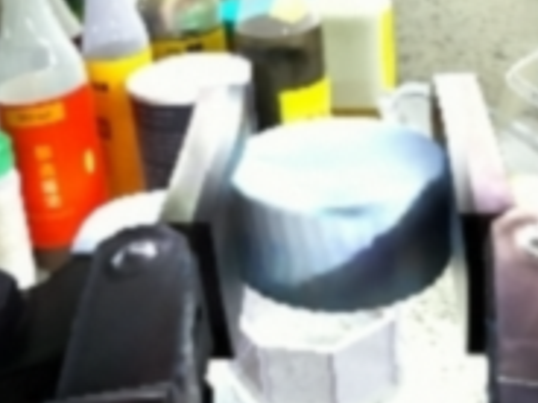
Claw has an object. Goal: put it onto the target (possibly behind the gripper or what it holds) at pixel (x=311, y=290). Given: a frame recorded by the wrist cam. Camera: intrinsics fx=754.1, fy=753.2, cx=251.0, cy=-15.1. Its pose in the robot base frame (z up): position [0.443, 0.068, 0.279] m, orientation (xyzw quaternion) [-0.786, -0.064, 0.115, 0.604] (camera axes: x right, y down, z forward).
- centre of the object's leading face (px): [339, 246]
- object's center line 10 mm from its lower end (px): [334, 183]
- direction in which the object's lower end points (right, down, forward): [0.09, 0.98, 0.19]
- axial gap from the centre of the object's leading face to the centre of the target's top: 7 mm
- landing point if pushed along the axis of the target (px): [342, 286]
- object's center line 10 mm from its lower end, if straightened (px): [334, 185]
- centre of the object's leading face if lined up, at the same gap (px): [307, 249]
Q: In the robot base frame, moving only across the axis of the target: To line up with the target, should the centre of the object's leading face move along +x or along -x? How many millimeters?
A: -x, 5 mm
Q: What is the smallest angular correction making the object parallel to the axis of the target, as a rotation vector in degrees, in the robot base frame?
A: [3, 0, 0]
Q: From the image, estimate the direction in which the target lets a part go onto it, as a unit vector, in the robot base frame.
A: [0.00, 0.00, -1.00]
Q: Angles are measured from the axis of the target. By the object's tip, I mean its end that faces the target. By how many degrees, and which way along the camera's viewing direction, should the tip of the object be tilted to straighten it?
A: 3° away from the camera
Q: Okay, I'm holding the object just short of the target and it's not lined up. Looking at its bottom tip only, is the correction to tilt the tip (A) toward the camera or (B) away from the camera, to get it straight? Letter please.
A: B
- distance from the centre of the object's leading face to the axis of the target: 5 mm
